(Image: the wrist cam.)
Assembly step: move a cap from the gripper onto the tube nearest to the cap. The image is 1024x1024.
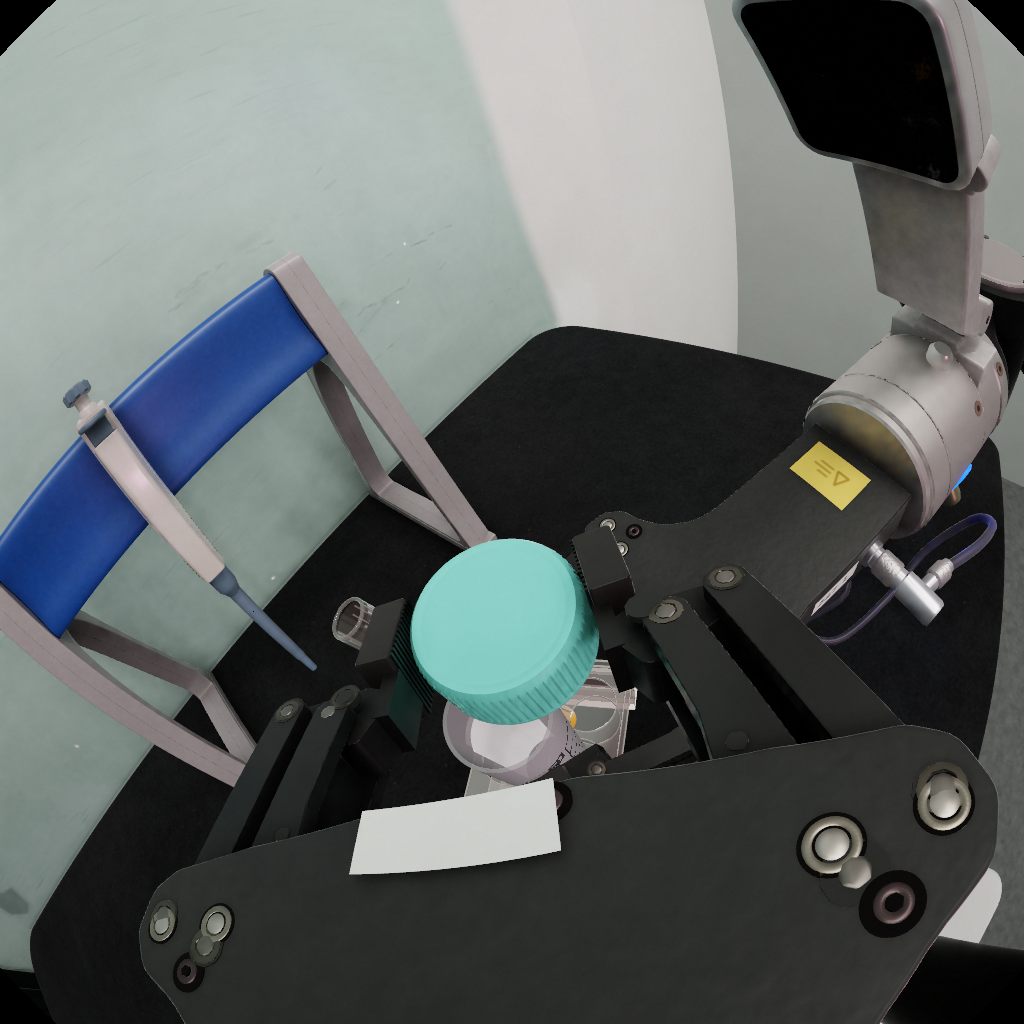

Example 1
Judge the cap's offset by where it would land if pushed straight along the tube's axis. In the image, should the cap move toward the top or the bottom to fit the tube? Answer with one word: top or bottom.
bottom
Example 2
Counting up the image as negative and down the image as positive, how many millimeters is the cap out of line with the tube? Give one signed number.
-8.1 mm
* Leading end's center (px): (513, 642)
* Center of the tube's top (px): (496, 717)
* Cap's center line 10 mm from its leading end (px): (496, 620)
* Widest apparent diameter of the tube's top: 114 px
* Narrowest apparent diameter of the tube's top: 105 px
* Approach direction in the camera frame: [0.26, 0.62, 0.74]
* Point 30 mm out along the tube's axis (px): (449, 675)
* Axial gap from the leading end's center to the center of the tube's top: 24.9 mm
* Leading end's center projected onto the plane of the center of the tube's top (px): (540, 682)
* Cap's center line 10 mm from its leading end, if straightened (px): (499, 620)
